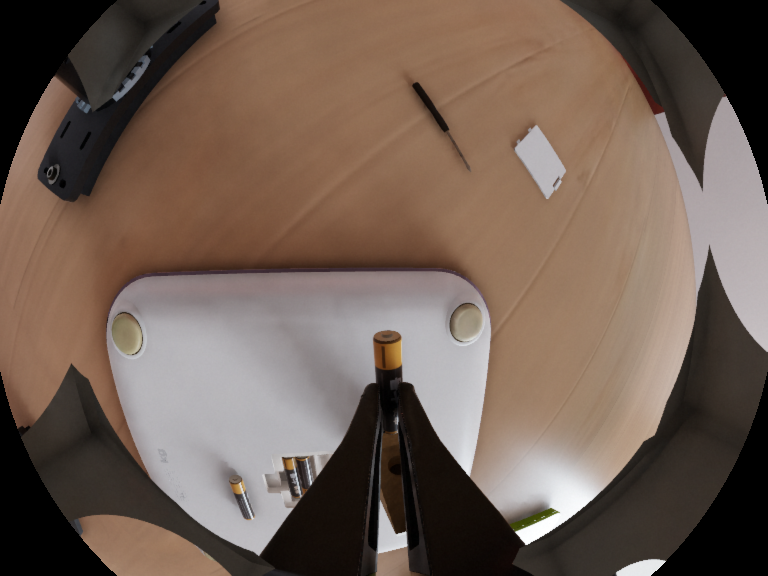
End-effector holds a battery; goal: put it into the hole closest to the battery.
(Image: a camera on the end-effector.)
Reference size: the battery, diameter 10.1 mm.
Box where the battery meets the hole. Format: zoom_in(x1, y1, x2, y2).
zoom_in(310, 340, 470, 500)
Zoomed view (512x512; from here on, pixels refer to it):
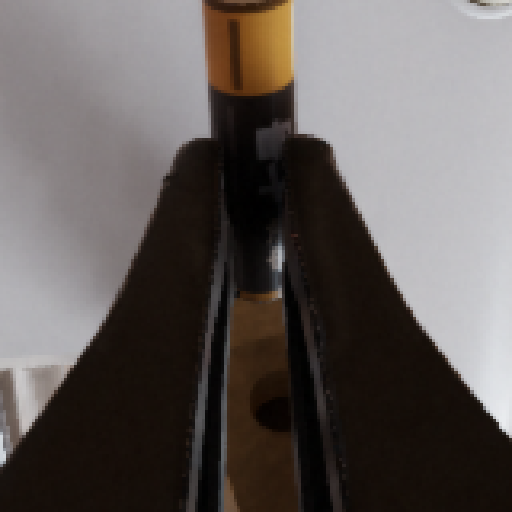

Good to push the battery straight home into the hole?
Not yet. Swing the battery's rear end 20° closer to the camera, pivoting on its leading end. Shift the battery 2.1 mm right and 8.5 mm closer to the camera. Then push it straight in.
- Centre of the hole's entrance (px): (283, 400)
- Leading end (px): (260, 279)
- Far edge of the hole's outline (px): (281, 369)
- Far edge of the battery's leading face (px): (259, 254)
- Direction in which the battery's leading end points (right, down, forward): [0.05, 0.97, 0.24]
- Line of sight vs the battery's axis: 46°
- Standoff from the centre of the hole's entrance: 28.1 mm
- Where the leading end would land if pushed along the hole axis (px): (266, 353)
